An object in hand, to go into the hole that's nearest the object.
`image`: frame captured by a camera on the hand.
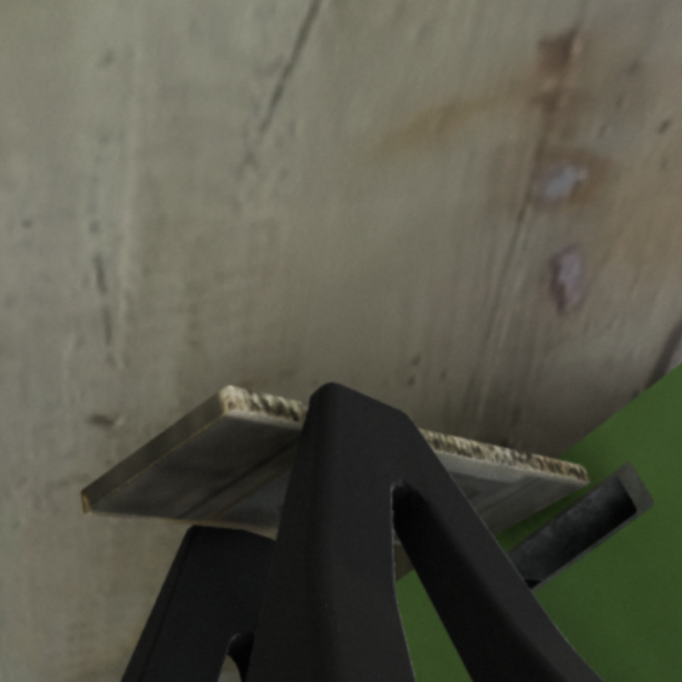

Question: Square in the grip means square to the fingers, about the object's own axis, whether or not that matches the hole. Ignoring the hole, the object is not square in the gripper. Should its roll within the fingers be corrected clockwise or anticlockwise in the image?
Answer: Anticlockwise
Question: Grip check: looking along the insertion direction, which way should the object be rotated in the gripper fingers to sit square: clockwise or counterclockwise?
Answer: Counterclockwise
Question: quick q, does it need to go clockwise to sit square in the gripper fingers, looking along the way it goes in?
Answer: no
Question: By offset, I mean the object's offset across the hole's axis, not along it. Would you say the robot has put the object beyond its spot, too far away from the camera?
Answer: Yes
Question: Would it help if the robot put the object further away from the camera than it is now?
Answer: No
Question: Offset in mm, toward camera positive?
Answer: -4.7 mm
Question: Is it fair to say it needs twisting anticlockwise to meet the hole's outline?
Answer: Yes
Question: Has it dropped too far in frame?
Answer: No
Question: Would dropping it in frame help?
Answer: Yes
